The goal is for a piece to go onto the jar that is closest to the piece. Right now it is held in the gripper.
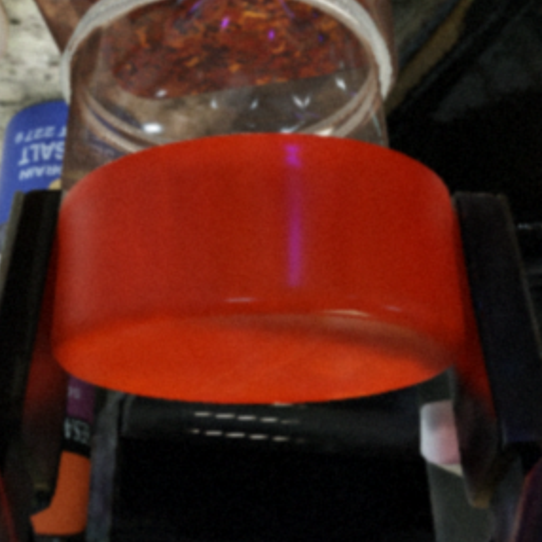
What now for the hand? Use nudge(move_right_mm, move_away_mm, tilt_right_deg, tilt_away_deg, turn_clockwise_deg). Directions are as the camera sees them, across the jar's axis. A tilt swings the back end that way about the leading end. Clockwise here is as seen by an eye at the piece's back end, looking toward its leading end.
nudge(-4.0, 2.5, 0, -4, 0)
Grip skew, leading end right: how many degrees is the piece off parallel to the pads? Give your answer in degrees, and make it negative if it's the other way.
-1
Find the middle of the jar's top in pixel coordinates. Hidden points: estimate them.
[225, 200]
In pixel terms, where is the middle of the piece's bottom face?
[252, 218]
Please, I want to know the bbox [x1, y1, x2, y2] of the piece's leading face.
[60, 128, 448, 279]
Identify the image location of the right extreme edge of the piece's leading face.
[446, 216]
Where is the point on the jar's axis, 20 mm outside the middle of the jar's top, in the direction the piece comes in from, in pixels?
[226, 325]
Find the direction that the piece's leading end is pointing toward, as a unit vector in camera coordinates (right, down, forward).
[0.01, -0.90, 0.44]
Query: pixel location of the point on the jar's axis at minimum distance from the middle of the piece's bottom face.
[225, 226]
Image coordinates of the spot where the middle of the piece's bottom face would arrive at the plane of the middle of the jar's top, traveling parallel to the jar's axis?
[251, 192]
